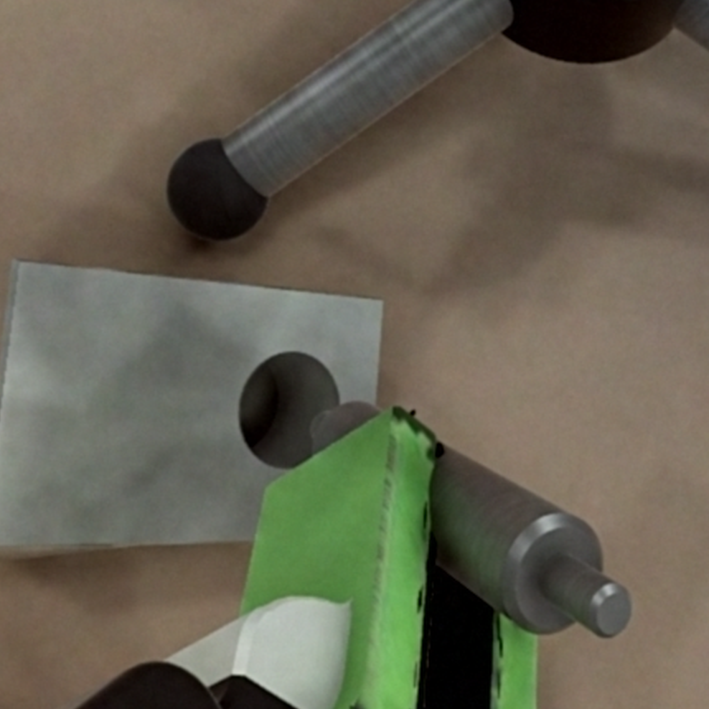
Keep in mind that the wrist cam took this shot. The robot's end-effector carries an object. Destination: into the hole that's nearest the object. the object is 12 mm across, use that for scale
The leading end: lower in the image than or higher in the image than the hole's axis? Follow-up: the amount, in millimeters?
Lower, 1.6 mm
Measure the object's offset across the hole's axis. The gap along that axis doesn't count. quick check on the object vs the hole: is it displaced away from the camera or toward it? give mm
toward the camera, 2.2 mm
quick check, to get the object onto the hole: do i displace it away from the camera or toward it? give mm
away from the camera, 2.2 mm
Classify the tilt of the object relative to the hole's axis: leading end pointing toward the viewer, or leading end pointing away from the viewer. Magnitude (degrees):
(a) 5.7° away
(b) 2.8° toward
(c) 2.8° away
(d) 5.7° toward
a
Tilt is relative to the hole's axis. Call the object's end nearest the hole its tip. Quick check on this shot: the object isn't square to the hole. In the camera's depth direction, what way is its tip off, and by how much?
Away from the camera, 5.7°
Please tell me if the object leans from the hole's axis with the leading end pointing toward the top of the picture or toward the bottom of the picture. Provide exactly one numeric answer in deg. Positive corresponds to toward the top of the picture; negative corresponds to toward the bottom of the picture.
9.9
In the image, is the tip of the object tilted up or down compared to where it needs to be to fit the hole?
up
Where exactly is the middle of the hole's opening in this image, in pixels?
(290, 409)
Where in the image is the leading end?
(325, 426)
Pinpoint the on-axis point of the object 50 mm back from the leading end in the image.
(505, 543)
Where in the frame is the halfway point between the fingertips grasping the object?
(396, 505)
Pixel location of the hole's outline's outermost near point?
(239, 401)
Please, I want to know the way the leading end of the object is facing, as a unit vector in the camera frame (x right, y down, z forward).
[-0.42, -0.03, 0.90]
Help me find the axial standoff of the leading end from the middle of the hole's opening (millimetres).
14.9 mm
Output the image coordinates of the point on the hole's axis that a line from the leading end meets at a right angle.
(339, 417)
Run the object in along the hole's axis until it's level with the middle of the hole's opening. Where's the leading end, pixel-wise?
(276, 418)
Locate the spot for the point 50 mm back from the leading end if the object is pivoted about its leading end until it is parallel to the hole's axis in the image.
(556, 466)
